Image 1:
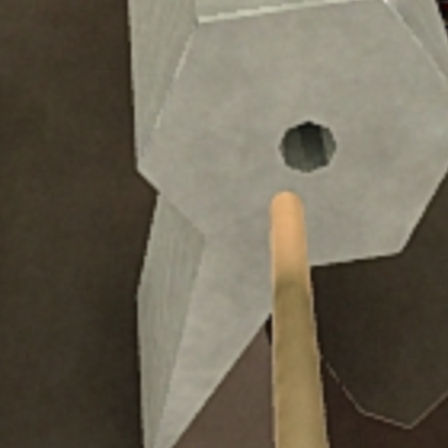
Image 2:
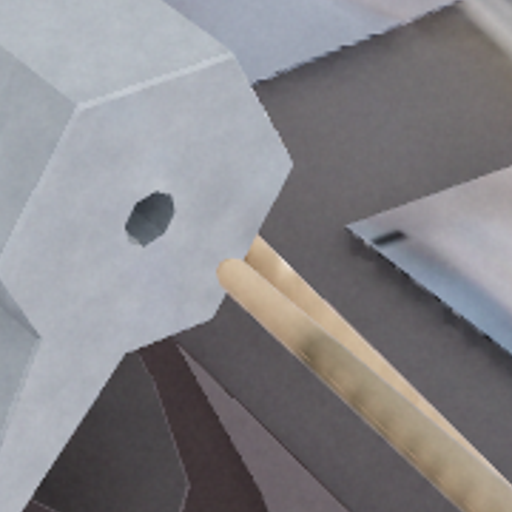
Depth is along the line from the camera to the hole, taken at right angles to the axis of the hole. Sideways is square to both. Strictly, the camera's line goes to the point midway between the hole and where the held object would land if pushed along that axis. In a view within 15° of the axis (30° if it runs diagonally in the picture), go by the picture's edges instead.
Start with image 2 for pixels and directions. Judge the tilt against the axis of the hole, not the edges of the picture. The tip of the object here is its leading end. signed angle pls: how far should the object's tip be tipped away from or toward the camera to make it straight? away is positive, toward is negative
-3°
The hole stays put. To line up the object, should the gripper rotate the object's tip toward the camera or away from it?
Rotate the tip 3° toward the camera.
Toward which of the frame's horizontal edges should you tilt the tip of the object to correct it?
Toward the bottom edge
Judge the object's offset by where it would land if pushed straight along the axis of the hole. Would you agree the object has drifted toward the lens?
Yes
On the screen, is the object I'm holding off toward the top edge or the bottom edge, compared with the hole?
top
